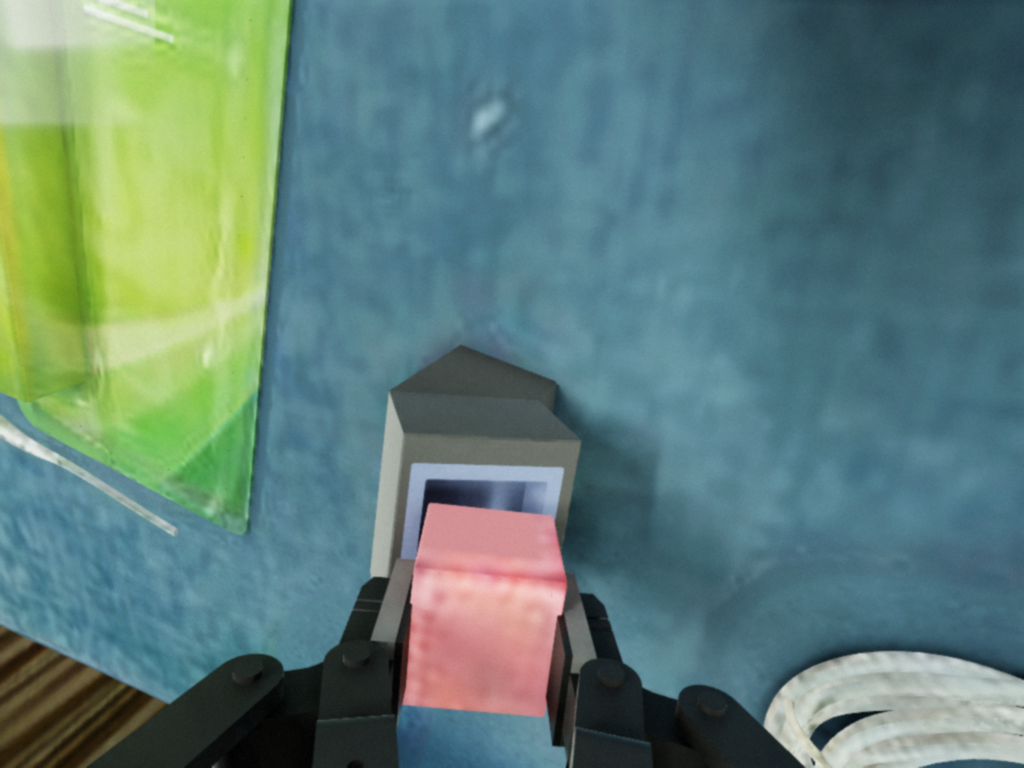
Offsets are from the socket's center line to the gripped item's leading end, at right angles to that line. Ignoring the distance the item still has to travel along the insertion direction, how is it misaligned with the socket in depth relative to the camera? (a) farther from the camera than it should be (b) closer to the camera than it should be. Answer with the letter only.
a
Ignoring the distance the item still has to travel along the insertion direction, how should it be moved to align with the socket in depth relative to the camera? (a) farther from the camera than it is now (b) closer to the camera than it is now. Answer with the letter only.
b
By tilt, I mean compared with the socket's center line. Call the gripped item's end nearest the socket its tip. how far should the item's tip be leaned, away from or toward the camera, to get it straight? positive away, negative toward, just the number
-7.1°
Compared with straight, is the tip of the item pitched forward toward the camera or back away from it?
The tip is pitched back away from the camera.
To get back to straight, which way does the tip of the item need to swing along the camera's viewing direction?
Toward the camera
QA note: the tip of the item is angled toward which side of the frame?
Right
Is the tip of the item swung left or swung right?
It's swung right.
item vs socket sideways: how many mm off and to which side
2 mm, left
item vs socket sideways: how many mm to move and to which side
2 mm, right
